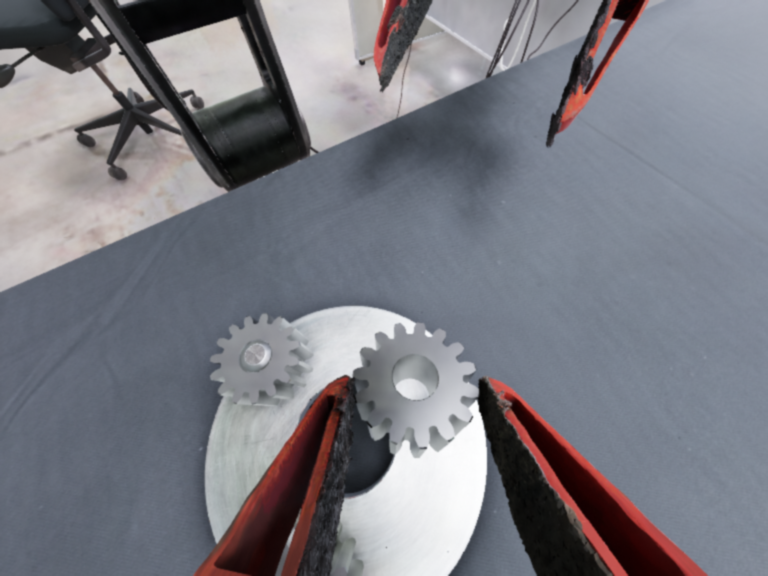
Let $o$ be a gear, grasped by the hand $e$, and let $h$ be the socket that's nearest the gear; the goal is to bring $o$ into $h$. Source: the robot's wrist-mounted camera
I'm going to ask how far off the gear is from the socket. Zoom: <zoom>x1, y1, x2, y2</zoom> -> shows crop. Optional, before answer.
<zoom>270, 190, 620, 540</zoom>
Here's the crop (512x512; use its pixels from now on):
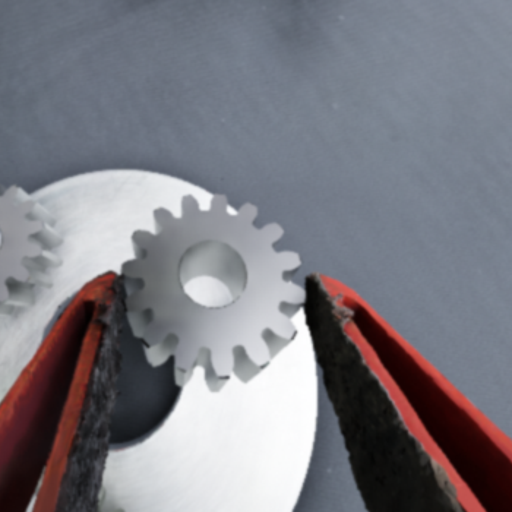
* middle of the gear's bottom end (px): (205, 303)
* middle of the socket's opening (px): (111, 358)
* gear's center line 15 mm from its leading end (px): (209, 286)
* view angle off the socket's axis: 9°
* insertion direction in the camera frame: [0.03, 0.42, 0.91]
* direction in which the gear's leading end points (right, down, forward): [0.02, 0.60, 0.80]
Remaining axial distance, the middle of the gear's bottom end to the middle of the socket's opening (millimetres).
Unclear from nearly end-on: about 25 to 41 mm. A look from the side would settle it.
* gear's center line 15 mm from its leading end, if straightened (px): (209, 300)
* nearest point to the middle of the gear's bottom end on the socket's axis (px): (92, 367)
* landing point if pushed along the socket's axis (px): (200, 308)
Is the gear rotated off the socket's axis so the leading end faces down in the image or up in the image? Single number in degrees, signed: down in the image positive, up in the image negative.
13
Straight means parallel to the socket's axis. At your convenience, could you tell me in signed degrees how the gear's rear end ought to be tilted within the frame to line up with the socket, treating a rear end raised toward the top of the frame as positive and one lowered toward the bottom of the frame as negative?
-13°
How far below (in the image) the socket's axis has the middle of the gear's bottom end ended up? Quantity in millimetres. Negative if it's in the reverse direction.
-16
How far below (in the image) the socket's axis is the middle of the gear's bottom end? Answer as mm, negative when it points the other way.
-16
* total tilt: 13°
